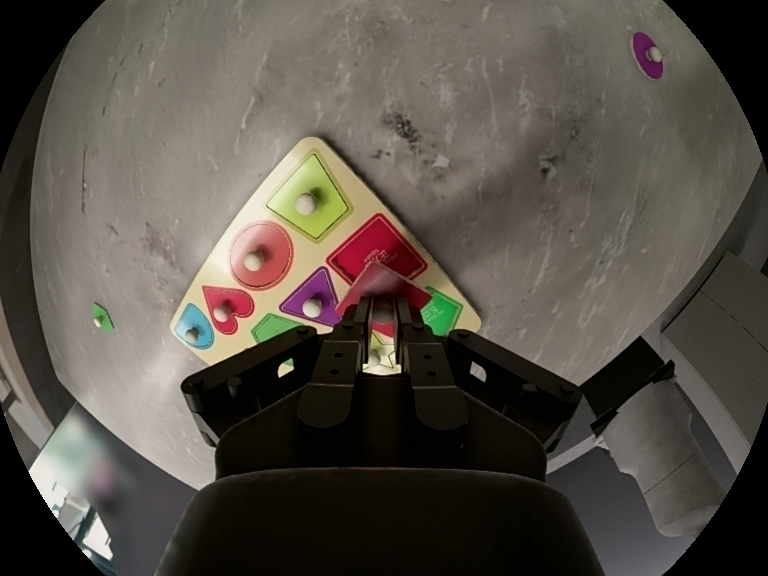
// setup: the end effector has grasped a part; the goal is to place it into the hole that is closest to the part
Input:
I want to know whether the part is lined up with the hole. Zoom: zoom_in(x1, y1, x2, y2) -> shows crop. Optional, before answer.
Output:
zoom_in(280, 180, 460, 360)
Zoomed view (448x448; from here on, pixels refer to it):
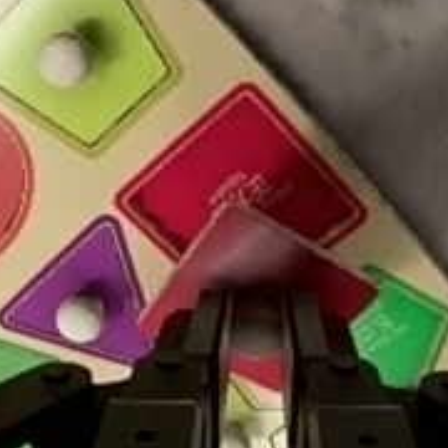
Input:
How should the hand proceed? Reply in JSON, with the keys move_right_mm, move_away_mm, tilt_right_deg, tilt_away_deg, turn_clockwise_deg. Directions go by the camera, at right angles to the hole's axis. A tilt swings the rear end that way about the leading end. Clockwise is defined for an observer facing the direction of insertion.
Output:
{"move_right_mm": -5.2, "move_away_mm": -13.6, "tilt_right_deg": -1, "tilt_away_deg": -9, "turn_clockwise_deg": 15}
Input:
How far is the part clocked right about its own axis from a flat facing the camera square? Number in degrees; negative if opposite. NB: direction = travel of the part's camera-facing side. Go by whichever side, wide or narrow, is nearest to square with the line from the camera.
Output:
+33
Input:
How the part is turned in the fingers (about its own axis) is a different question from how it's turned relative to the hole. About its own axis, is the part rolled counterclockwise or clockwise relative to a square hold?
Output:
Clockwise
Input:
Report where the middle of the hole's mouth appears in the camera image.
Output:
(240, 207)
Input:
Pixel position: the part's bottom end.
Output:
(256, 301)
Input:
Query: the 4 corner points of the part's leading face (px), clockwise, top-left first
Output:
(228, 194), (382, 282), (279, 386), (136, 318)
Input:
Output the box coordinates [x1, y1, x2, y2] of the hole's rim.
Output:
[122, 90, 359, 309]
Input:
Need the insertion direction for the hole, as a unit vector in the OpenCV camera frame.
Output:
[0.01, -0.48, 0.88]
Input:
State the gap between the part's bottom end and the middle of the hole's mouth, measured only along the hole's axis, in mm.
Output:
23.4 mm
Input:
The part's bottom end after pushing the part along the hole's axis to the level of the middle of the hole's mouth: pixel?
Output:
(258, 255)
